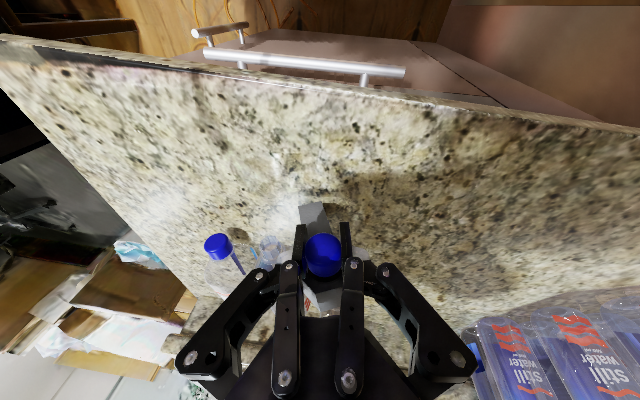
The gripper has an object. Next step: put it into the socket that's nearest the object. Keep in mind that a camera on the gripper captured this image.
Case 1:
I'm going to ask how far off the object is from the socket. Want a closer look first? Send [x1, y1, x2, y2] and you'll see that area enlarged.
[280, 220, 380, 320]
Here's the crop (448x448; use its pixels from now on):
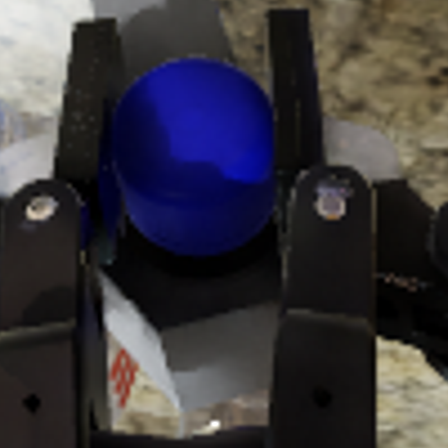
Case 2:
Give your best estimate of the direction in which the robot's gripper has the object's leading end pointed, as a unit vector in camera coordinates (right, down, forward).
[0.11, 0.71, 0.70]
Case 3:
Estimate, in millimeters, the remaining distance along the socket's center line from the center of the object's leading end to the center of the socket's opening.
1.9 mm
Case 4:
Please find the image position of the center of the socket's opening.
(202, 193)
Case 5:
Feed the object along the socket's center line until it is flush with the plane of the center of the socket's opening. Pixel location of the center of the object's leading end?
(202, 185)
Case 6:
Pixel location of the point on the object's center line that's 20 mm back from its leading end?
(190, 120)
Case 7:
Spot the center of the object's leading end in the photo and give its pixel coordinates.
(201, 180)
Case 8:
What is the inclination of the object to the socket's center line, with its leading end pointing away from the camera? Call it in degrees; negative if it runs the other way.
+2
